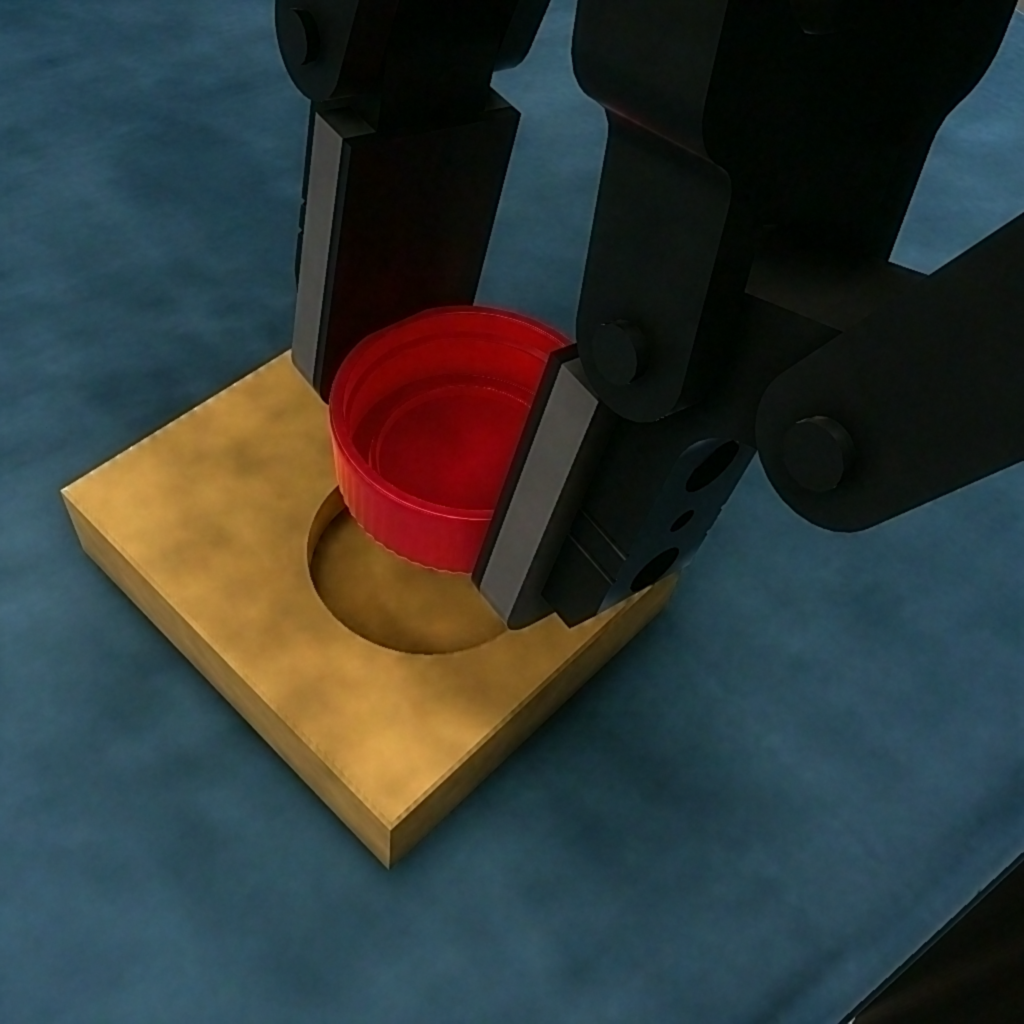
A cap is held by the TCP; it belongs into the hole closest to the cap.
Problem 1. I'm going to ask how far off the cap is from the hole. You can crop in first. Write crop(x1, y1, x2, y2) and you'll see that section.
crop(210, 350, 770, 910)
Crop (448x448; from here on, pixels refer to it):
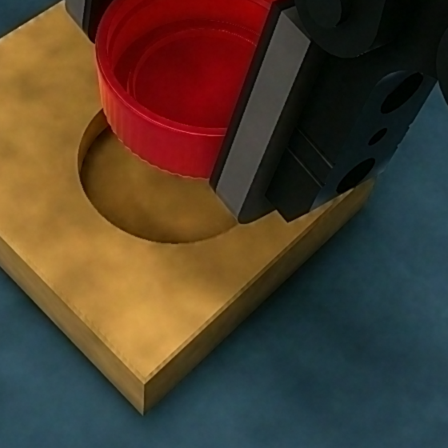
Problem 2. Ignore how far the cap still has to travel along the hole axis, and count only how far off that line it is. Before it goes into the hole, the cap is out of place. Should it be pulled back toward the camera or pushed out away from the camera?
Pushed out
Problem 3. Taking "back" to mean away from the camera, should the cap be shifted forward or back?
back
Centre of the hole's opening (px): (174, 158)
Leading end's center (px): (205, 95)
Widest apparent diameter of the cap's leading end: 208 px
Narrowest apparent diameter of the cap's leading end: 163 px
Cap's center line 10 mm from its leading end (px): (210, 53)
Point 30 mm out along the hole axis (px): (181, 55)
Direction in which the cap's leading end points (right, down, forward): [-0.10, 0.58, 0.81]
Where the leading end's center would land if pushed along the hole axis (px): (194, 195)
